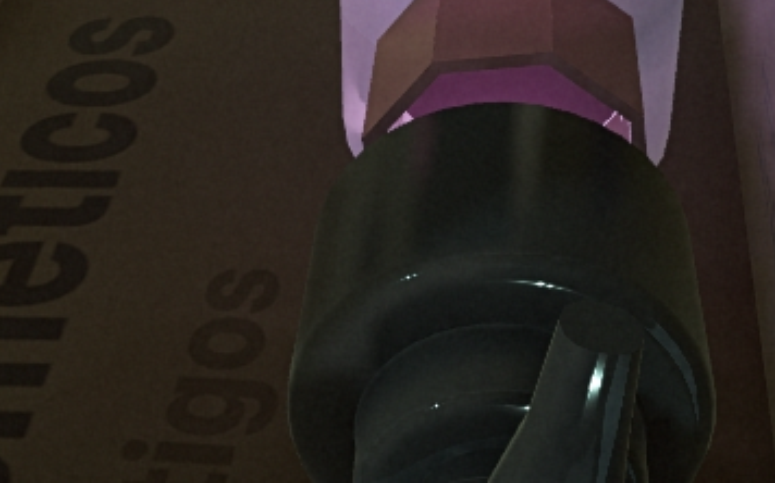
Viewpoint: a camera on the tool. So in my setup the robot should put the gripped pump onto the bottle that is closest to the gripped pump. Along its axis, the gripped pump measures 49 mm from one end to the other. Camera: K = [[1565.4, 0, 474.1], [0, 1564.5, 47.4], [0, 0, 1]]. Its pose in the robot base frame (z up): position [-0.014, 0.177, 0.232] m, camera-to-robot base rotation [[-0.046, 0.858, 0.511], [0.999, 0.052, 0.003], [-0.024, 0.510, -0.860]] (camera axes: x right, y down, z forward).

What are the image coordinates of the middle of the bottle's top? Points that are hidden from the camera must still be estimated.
(507, 176)
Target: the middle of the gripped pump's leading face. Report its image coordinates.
(501, 260)
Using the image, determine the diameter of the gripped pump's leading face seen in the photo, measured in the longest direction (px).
376
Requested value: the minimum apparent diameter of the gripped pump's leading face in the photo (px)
297
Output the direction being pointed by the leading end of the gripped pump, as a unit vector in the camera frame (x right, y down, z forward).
[0.02, -0.51, 0.86]
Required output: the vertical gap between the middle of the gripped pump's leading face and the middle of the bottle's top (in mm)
11
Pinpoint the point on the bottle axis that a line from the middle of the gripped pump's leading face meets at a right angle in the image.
(506, 246)
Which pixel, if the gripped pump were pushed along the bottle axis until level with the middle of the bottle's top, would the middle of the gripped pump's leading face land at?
(502, 190)
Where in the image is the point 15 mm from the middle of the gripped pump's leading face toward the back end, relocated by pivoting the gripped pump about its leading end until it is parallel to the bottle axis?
(500, 370)
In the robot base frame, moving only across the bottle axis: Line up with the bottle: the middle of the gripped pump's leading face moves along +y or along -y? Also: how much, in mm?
0 mm
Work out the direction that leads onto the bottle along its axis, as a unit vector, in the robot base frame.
[0.00, 0.00, -1.00]
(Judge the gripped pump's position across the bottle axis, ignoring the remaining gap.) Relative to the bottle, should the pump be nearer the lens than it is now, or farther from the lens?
Nearer
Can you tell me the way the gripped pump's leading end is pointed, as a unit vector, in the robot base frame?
[0.00, 0.00, -1.00]
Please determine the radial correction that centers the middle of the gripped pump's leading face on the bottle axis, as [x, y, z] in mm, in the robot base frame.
[-1.7, 0.4, 0.0]
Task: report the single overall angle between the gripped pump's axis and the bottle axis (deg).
0
